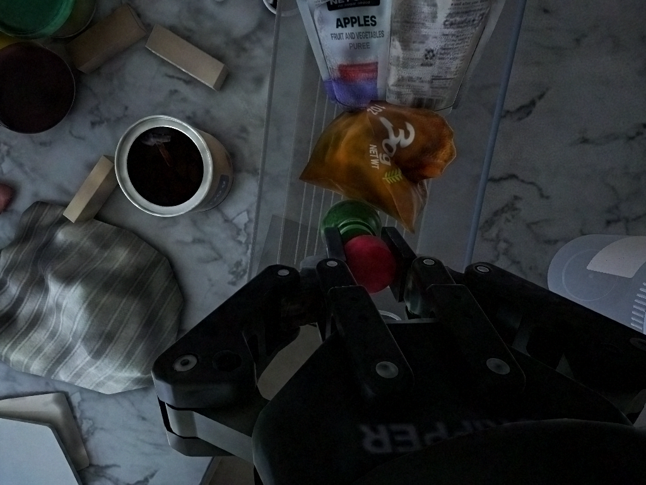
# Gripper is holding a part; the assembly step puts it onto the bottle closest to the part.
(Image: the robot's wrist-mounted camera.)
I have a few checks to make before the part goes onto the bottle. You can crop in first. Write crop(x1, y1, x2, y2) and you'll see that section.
crop(310, 210, 410, 310)
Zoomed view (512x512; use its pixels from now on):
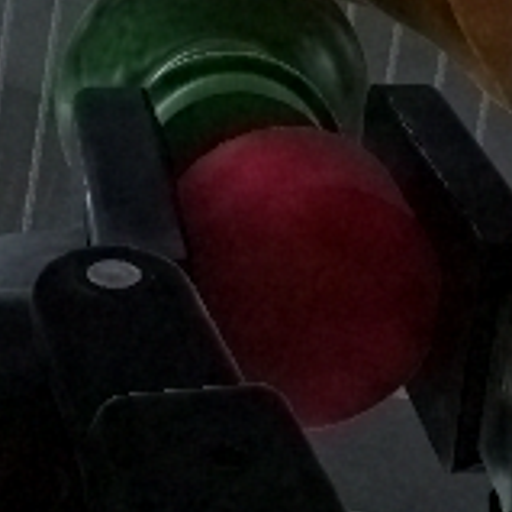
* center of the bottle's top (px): [238, 196]
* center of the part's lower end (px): [277, 244]
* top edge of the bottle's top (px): [239, 90]
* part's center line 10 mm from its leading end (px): [301, 297]
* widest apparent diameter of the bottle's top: 212 px
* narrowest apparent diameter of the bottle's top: 207 px
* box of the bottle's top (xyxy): [133, 92, 343, 299]
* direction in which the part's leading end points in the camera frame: [-0.10, -0.42, 0.90]
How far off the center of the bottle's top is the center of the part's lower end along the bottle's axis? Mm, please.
Hard to tell when looking along the axis: about 12 to 31 mm. A look from the side would help.
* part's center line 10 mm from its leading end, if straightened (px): [285, 265]
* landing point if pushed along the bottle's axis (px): [267, 216]
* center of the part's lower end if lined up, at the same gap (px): [245, 222]
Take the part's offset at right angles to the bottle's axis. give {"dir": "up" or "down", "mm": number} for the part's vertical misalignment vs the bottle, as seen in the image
{"dir": "down", "mm": 2}
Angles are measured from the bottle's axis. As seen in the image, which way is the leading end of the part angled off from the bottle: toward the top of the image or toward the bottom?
top
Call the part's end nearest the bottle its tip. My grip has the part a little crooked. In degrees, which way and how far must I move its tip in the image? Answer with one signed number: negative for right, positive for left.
-8.6°
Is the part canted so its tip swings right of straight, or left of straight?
Left
